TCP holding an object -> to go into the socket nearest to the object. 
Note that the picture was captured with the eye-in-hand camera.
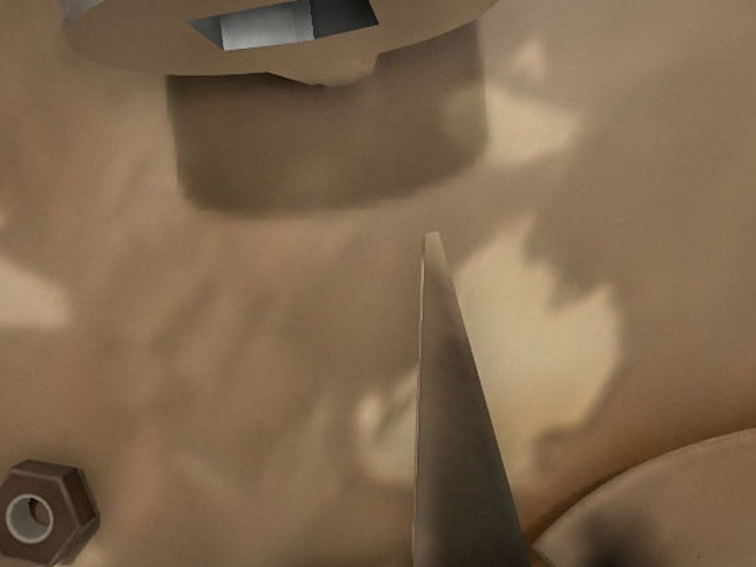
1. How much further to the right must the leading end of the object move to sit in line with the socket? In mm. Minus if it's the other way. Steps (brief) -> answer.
Leading end at (429, 232), socket at (288, 24)
Gap along the axis ≈ 18.2 mm
Pushed straight in, it lands at (402, 7)
Its miss has a component of 115.1 px to the right
Scale that way ≈ 12.34 px/mm
Offset = 115.1 / 12.34 = 9.3 mm
Final answer: -9.3
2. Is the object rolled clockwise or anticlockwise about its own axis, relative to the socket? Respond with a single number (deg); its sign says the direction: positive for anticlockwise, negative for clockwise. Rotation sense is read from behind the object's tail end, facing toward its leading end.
-5
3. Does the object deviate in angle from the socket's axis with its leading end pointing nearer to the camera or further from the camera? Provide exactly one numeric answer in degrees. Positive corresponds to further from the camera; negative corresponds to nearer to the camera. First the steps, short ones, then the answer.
Leading end at (429, 232)
20 mm back along its center line: (458, 468)
If it were straight, that would be at (458, 470)
The difference has a component of 1.5 px further from the camera
At about 2.97 px/mm, that's 1.5 / 2.97 = 0.5 mm
Its tail end leans asin(0.5 / 20) = 1° that way, so its leading end points nearer to the camera
Final answer: -1
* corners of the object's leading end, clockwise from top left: (418, 233), (435, 230), (441, 231), (422, 233)
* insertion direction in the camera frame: [-0.13, -0.99, -0.07]
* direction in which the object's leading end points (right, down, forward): [-0.13, -0.99, -0.09]
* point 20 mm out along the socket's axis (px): (320, 268)
